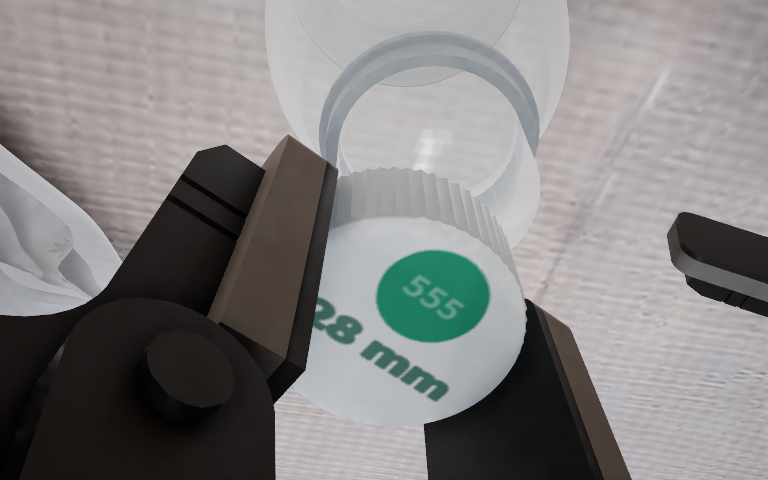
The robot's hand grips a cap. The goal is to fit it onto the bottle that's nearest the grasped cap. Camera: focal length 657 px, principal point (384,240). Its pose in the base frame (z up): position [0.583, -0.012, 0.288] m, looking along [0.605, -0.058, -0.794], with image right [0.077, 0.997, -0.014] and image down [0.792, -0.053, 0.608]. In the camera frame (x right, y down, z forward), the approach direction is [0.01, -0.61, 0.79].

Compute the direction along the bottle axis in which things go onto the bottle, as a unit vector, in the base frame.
[0.00, 0.00, -1.00]
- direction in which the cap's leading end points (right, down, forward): [0.01, -0.51, 0.86]
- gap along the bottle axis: 3.8 mm

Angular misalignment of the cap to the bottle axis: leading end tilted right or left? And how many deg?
left, 1°
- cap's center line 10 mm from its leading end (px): (391,321)
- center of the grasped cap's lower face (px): (391,273)

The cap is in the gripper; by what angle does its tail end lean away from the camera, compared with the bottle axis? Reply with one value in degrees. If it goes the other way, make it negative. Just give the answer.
-7

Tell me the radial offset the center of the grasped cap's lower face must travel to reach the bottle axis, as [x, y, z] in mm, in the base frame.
[-8.6, 6.3, 0.0]

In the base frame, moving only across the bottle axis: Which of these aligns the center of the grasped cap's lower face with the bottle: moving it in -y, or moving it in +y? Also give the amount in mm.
+y, 6.3 mm

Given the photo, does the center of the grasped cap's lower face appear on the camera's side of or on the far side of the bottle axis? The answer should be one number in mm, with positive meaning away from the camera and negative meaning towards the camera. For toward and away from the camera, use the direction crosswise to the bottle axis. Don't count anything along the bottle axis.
8.7

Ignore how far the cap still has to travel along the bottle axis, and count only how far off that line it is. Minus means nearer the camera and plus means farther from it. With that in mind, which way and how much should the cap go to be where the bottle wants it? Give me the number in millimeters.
-8.7 mm
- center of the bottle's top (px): (436,200)
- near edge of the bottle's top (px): (435,104)
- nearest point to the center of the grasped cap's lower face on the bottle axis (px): (438,217)
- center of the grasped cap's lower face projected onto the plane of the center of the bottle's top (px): (391,255)
